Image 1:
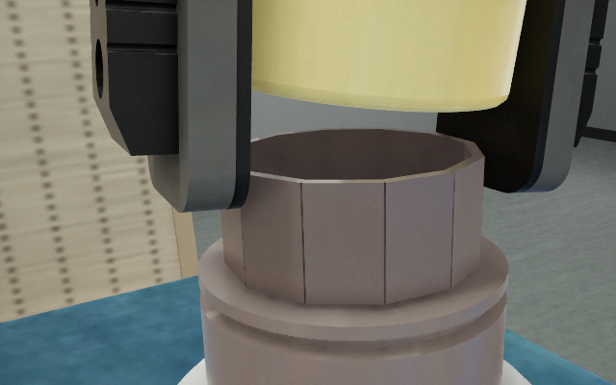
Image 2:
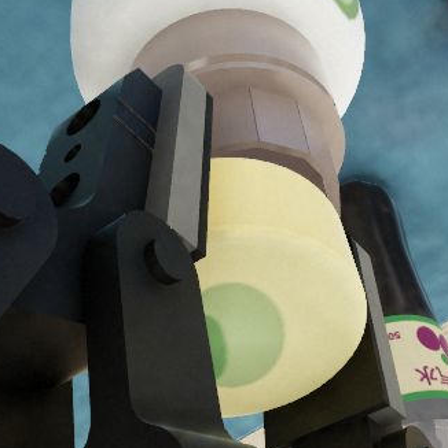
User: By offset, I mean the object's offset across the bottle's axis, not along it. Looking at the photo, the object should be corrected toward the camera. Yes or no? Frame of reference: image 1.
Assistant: Yes

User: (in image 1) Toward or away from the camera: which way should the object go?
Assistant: Toward the camera

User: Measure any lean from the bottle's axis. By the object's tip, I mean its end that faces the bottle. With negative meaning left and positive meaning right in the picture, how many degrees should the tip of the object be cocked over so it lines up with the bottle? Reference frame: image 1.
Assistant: 7°

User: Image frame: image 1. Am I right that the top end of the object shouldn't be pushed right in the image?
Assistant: Yes

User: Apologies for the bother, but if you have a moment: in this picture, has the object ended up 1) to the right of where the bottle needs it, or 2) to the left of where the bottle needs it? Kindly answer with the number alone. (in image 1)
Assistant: 1

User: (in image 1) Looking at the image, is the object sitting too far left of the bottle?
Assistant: No
